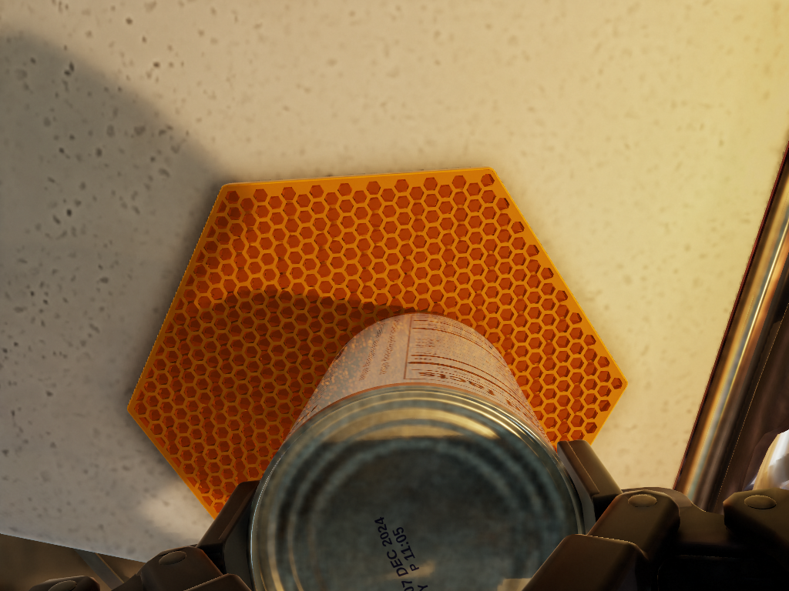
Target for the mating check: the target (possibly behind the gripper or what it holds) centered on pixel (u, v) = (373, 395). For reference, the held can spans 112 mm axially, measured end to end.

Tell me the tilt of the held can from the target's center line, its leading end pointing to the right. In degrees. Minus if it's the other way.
1
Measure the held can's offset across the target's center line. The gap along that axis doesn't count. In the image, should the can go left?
Yes
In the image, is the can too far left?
No
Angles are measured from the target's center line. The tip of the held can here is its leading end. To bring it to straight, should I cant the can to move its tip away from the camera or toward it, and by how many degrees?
Tip toward the camera, 7°
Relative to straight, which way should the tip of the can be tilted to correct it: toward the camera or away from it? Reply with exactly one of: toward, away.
toward
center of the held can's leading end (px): (418, 410)
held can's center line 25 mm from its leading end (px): (418, 430)
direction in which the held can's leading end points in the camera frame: [0.04, -0.11, 0.99]
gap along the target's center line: 9 mm
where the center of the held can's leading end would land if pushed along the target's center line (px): (418, 400)
